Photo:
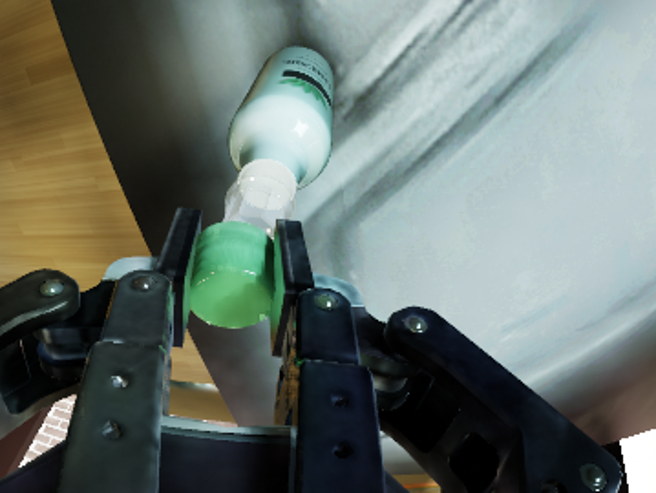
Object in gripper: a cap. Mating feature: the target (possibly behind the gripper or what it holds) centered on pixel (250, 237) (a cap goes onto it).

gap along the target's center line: 12 mm
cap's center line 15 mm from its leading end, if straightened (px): [221, 288]
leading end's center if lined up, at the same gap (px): [243, 261]
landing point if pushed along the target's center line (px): [242, 228]
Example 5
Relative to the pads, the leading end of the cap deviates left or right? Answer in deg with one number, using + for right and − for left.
-1.0
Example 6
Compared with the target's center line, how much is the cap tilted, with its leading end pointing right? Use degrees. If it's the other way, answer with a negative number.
-10.5
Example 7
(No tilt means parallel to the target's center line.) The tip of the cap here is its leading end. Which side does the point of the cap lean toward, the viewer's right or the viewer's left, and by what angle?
The viewer's left, 10.5°
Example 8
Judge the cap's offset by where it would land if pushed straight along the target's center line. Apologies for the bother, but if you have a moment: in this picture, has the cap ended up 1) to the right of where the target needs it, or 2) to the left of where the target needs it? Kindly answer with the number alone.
2
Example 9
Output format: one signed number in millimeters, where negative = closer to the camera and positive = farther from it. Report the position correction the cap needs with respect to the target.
2
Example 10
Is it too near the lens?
Yes
